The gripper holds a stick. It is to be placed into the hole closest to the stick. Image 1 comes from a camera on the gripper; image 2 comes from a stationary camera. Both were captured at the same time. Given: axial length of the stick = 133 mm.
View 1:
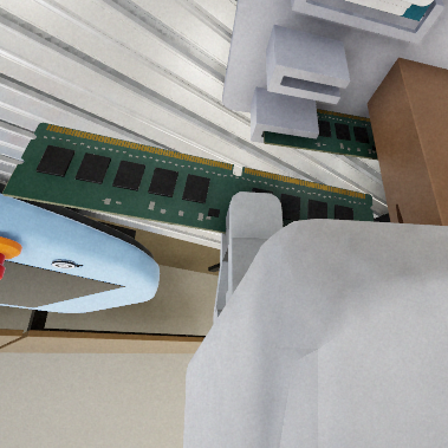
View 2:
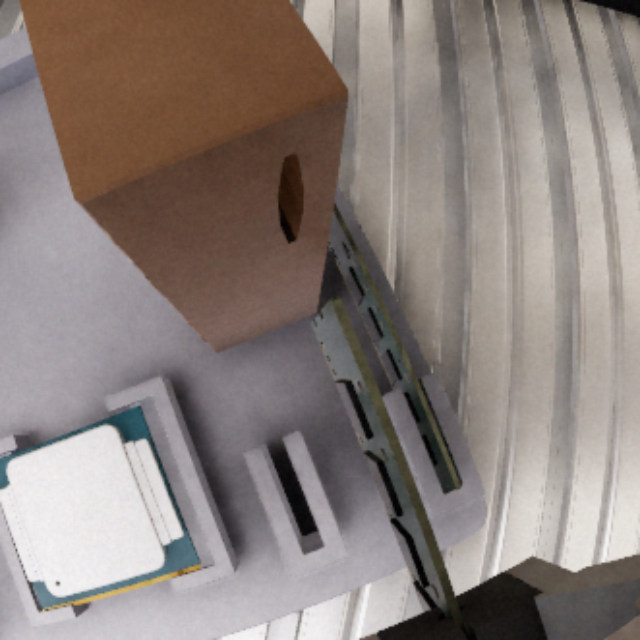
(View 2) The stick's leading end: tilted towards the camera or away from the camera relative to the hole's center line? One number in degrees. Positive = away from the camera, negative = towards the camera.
-7
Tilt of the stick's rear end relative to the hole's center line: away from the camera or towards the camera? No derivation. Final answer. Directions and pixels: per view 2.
away
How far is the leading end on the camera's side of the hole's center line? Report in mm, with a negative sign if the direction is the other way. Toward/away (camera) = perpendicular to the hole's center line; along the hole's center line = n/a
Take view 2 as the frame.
-2.2
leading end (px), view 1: (373, 225)
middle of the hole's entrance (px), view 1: (403, 235)
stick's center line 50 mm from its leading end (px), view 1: (261, 203)
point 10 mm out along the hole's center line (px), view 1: (383, 233)
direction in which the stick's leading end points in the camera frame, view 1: [0.95, 0.19, 0.24]
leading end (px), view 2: (322, 312)
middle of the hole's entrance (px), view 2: (291, 206)
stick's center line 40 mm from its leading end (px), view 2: (419, 558)
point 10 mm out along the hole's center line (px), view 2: (319, 265)
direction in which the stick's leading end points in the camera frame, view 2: [-0.37, -0.91, 0.19]
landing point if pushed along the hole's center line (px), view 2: (279, 217)
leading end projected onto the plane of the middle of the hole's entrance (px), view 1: (404, 228)
